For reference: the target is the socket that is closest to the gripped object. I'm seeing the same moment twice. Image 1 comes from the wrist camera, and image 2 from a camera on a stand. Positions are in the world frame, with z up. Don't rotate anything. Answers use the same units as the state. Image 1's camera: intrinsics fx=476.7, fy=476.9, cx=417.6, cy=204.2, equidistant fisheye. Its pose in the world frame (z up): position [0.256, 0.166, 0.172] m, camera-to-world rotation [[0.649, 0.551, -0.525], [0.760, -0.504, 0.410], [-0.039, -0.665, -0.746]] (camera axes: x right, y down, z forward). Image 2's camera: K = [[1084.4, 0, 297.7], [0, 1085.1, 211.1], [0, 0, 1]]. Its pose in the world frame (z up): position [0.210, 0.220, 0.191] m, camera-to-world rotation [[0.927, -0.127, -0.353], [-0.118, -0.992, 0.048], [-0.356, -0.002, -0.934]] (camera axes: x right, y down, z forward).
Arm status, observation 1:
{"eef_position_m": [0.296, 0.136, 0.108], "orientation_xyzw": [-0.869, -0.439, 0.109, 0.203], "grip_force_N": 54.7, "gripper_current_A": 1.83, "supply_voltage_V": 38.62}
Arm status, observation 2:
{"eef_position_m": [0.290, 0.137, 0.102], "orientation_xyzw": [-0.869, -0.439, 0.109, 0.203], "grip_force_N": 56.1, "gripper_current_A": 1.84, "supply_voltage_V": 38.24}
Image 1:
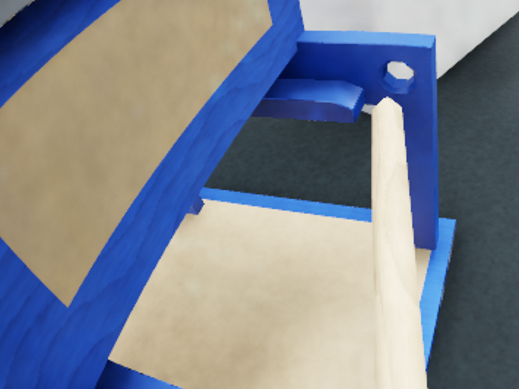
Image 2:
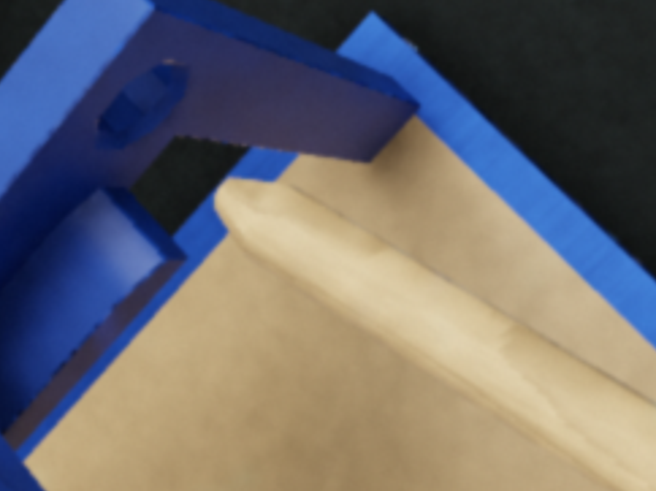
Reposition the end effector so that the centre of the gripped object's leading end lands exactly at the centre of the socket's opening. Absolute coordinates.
[0.282, 0.147, 0.102]
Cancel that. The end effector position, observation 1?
[0.296, 0.136, 0.108]
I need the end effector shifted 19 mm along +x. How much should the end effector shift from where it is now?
[0.019, 0.000, 0.000]
